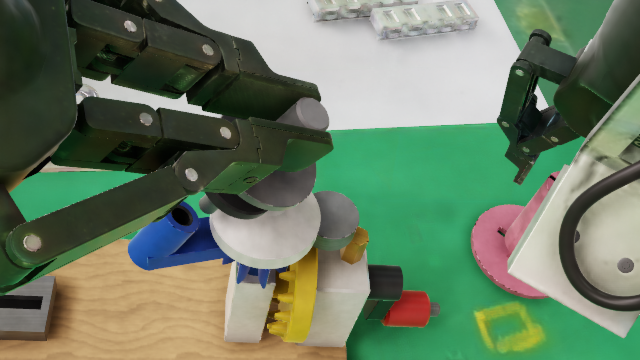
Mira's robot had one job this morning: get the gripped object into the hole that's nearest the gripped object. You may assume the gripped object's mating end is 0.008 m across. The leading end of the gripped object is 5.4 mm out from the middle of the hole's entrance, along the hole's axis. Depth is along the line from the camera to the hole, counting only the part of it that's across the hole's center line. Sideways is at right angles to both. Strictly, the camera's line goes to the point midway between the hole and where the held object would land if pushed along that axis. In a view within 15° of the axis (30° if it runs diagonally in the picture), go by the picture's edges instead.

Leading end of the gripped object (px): (206, 206)
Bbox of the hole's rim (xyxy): [172, 206, 191, 224]
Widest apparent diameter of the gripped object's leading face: 19 px
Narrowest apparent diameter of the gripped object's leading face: 15 px
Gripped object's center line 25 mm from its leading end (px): (236, 180)
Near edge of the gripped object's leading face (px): (201, 211)
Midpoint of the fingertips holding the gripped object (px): (310, 130)
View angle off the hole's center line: 48 degrees
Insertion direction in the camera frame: [-0.61, 0.59, 0.53]
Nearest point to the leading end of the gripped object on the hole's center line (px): (188, 208)
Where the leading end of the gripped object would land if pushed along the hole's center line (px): (199, 213)

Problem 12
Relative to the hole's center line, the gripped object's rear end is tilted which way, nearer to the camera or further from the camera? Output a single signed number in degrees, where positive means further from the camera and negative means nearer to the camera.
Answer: -13

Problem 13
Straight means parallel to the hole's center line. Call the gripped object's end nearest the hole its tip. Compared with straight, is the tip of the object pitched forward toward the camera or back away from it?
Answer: The tip is pitched back away from the camera.

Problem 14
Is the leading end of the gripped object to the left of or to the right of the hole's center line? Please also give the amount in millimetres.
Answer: 5 mm right

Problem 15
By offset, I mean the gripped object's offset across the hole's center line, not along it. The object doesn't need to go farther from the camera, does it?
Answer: No, it doesn't.
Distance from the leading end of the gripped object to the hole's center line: 10 mm
